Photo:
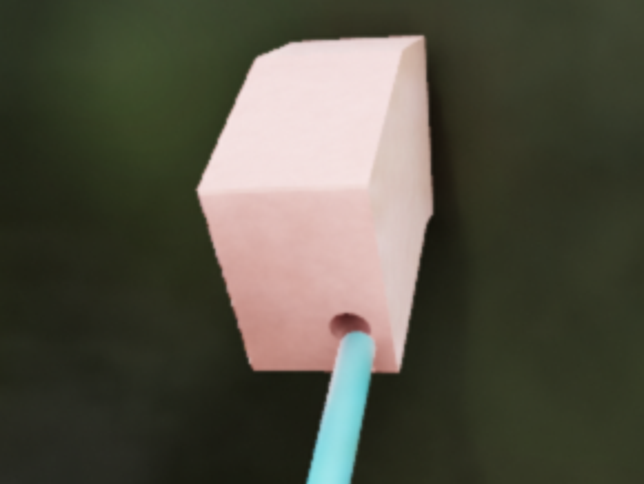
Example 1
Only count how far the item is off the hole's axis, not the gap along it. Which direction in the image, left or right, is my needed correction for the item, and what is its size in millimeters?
Left, 2.4 mm

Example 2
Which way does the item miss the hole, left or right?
right

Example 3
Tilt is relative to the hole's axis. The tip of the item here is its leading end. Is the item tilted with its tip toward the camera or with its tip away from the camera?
It's tilted 10° with its tip away from the camera.

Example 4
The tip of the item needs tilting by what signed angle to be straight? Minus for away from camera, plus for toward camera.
+10°

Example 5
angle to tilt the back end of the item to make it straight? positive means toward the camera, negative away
-10°
